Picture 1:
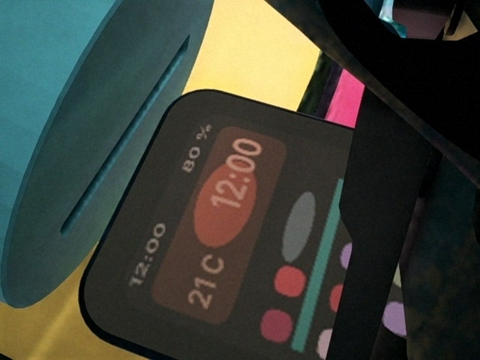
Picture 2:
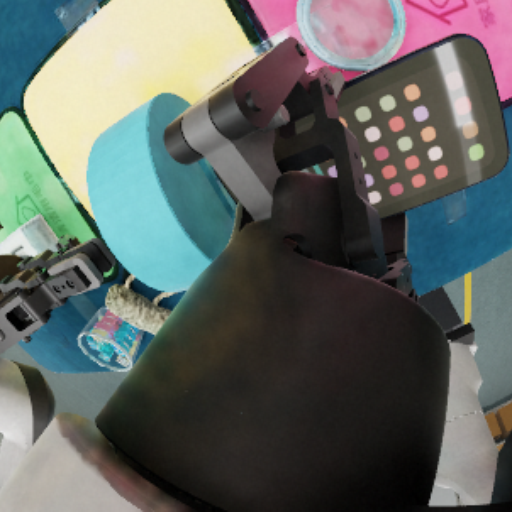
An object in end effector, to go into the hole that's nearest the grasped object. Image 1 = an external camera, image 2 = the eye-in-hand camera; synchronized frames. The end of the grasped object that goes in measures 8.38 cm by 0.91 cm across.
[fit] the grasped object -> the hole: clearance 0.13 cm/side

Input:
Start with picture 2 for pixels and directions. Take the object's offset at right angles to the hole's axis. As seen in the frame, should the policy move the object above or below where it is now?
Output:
Above
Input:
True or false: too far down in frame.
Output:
True
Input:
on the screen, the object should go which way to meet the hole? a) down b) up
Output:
b
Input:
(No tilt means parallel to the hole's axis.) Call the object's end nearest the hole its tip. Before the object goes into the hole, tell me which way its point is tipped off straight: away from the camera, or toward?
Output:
Away
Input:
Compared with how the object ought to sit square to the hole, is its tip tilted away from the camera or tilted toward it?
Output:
Away from the camera
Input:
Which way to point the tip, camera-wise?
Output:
Toward the camera.
